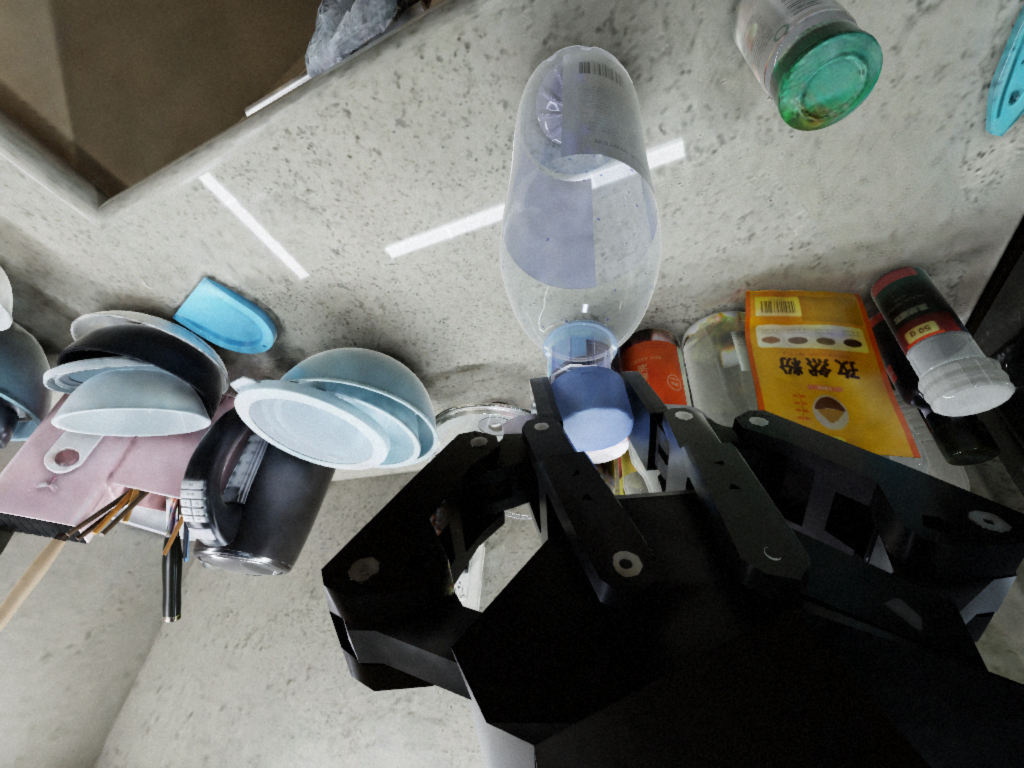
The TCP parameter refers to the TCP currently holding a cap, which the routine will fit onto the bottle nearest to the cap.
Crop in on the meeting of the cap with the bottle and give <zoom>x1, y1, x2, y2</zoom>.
<zoom>530, 330, 650, 450</zoom>
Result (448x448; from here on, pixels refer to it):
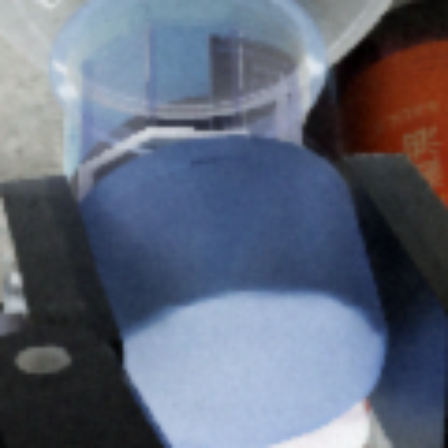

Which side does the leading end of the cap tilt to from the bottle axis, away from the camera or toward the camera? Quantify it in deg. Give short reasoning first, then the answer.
Leading end at (207, 231)
10 mm back along its center line: (223, 308)
If it were straight, that would be at (209, 313)
The difference has a component of 3.7 px toward the camera
At about 5.3 px/mm, that's 3.7 / 5.3 = 0.7 mm
Its rear end leans asin(0.7 / 10) = 4° that way, so its leading end points away from the camera
Answer: 4° away

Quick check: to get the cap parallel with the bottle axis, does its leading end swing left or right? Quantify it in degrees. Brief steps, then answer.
Leading end at (207, 231)
10 mm back along its center line: (223, 308)
If it were straight, that would be at (209, 313)
The difference has a component of 14.8 px right
At about 10.08 px/mm, that's 14.8 / 10.08 = 1.5 mm
Its rear end leans asin(1.5 / 10) = 9° that way, so its leading end points left
Answer: 9° right
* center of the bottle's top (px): (188, 196)
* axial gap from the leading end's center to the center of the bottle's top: 3.6 mm
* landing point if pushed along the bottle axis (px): (206, 204)
